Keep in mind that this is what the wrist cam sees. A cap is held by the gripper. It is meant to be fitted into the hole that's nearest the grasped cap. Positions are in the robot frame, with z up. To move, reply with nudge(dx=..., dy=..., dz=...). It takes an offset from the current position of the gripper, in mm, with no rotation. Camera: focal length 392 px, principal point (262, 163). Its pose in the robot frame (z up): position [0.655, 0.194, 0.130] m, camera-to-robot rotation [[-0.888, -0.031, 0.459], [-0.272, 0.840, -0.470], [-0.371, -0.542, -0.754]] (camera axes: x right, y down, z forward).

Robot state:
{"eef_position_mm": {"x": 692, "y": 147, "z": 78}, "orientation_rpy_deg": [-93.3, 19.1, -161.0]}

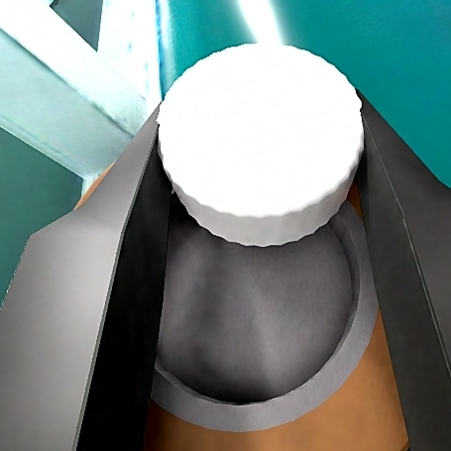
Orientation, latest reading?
[-93.3, 19.1, -161.0]
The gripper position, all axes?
{"x": 692, "y": 147, "z": 78}
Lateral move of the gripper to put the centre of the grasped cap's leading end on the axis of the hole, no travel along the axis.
nudge(dx=-2, dy=22, dz=-1)
